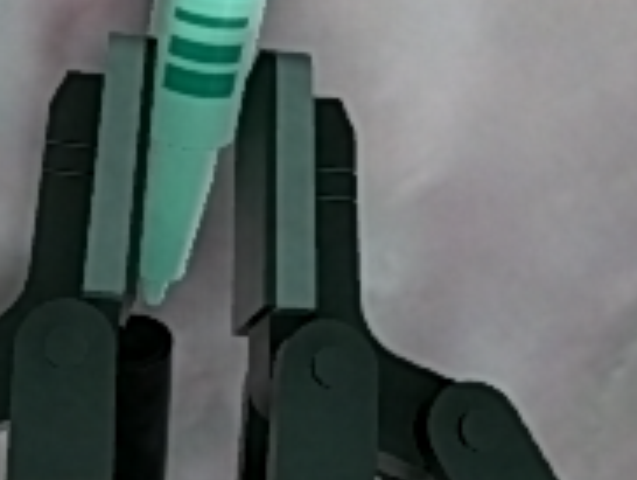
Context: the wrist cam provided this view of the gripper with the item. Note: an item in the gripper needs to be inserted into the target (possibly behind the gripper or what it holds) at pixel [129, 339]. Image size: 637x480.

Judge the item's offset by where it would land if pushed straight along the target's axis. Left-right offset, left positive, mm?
-4 mm

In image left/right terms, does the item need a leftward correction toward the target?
Yes

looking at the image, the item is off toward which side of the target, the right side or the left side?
the right side

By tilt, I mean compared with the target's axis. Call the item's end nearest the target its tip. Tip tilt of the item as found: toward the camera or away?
As found, the tip is tilted 3° away from the camera.

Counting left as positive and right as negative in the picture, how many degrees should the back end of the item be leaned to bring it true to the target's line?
9°

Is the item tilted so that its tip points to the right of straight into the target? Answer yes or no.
no

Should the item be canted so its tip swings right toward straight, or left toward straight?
Right

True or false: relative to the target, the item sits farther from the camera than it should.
True

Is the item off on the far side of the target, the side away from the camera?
Yes
